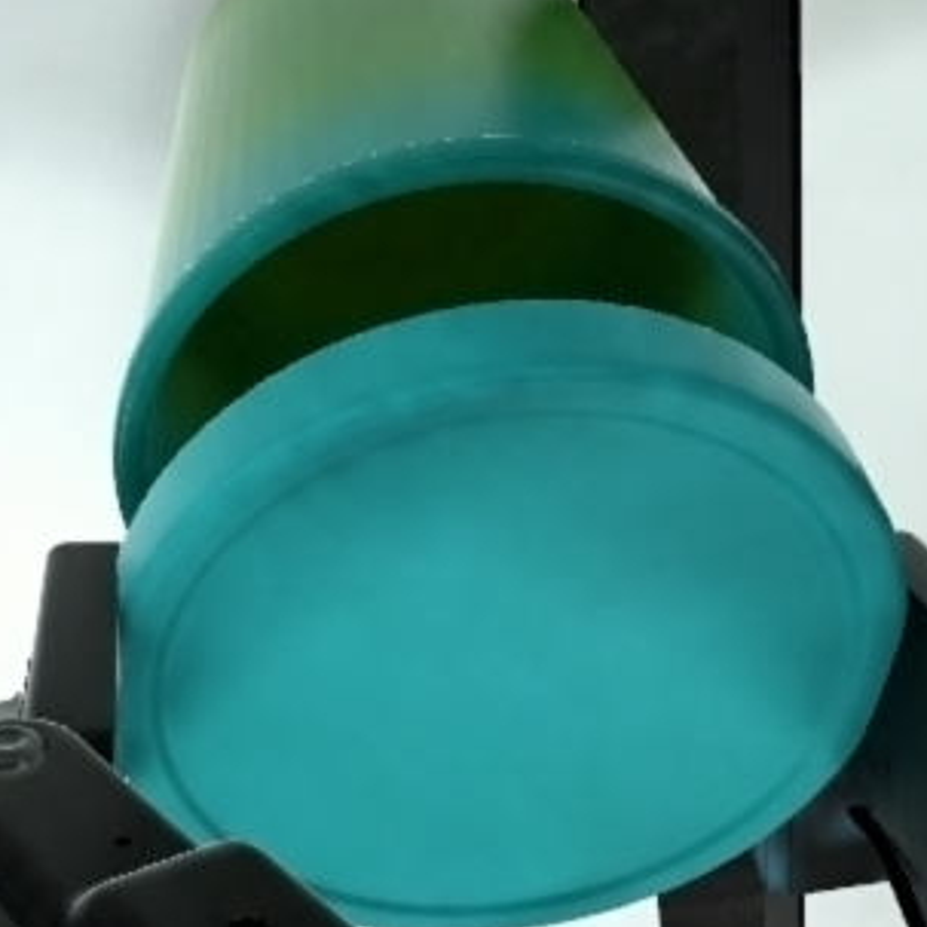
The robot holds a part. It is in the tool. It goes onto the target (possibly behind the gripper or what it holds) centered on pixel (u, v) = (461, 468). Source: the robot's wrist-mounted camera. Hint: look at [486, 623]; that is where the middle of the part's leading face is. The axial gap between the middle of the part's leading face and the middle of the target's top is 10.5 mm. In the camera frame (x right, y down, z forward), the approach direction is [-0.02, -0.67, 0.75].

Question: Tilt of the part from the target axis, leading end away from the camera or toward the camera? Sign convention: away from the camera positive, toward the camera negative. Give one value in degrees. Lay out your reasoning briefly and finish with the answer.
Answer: If it were straight, the part would be seen about 45° from end-on
It's seen about 45° from end-on
Its tail end leans 45 - 45 = 0°
Answer: 0
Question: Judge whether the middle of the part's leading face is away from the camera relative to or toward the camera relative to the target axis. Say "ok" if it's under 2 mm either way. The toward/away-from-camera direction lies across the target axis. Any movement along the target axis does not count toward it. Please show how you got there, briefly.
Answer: Leading end at [486, 623], target at [461, 468]
Gap along the axis ≈ 10.5 mm
Pushed straight on, it lands at [471, 549]
Its miss has a component of 81.3 px away from the camera
Scale that way ≈ 7.7 px/mm
Offset = 81.3 / 7.7 = 10.6 mm
Answer: Away
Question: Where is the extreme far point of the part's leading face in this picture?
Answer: [535, 855]
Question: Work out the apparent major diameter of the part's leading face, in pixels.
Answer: 778 px
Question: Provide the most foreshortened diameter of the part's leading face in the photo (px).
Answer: 553 px
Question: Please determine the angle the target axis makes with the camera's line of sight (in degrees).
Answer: 40°
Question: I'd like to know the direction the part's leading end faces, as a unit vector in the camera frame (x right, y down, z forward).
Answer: [-0.04, -0.65, 0.76]
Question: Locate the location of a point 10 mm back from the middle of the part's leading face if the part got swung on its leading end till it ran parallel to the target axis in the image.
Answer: [502, 699]
